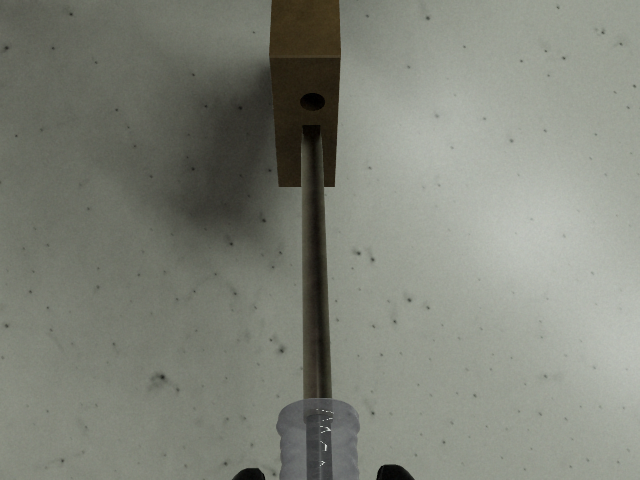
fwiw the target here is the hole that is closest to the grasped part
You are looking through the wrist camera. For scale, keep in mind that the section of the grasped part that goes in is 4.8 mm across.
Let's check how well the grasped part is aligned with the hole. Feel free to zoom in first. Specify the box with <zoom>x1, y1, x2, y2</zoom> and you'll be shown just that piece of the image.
<zoom>210, 80, 400, 270</zoom>
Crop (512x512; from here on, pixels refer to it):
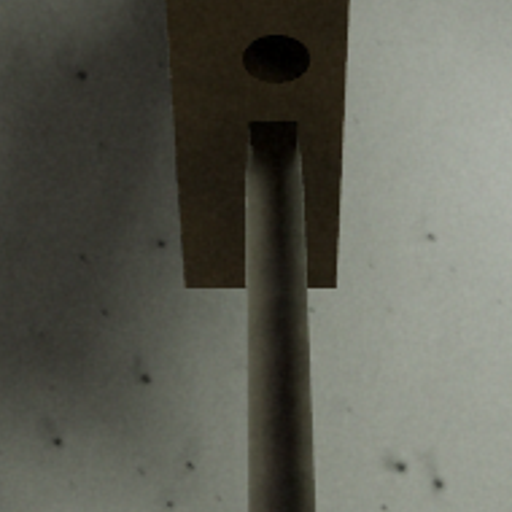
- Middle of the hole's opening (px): [276, 59]
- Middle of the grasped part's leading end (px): [272, 124]
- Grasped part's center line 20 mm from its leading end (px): [276, 292]
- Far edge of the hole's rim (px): [276, 83]
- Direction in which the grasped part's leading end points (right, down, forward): [-0.02, -0.77, 0.64]
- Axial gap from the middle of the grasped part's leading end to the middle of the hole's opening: 2.3 mm
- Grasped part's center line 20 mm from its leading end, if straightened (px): [272, 313]
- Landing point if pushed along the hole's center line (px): [272, 103]
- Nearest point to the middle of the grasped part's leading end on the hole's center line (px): [276, 80]
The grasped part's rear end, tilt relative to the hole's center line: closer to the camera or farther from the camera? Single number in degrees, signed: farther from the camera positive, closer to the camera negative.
-7.0
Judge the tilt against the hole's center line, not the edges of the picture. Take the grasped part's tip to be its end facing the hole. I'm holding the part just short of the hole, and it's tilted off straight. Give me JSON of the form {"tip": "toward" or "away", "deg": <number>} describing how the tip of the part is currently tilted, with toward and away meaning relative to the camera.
{"tip": "away", "deg": 7.0}
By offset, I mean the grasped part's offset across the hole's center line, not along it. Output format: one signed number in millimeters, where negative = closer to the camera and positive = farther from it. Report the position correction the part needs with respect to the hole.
-5.3
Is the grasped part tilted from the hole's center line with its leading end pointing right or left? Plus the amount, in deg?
0.9 degrees left
